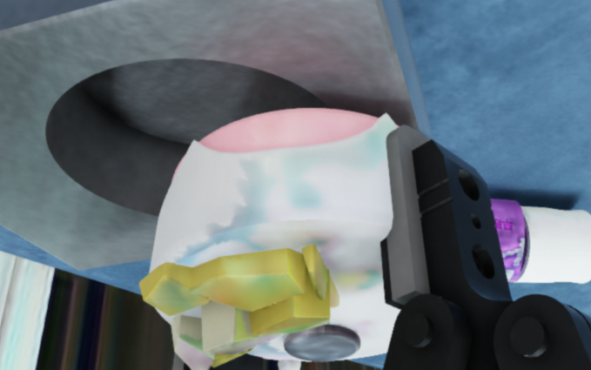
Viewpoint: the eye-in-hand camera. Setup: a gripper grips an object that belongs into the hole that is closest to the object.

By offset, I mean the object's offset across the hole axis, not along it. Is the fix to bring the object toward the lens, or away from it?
Toward the lens, 4.4 mm.
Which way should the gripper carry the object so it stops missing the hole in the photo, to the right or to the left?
It should carry it to the left.
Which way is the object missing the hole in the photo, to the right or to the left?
It's missing it to the right.
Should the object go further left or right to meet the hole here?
left
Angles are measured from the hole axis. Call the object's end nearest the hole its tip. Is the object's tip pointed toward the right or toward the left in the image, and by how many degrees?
Toward the right, 2°
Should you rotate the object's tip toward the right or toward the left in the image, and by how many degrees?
Toward the left, 2°
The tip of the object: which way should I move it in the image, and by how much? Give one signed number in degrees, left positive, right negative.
2°
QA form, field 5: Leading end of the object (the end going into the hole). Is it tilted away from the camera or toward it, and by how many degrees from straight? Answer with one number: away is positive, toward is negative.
5°
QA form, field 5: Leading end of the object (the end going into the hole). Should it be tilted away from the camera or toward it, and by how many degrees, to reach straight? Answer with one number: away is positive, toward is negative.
-5°
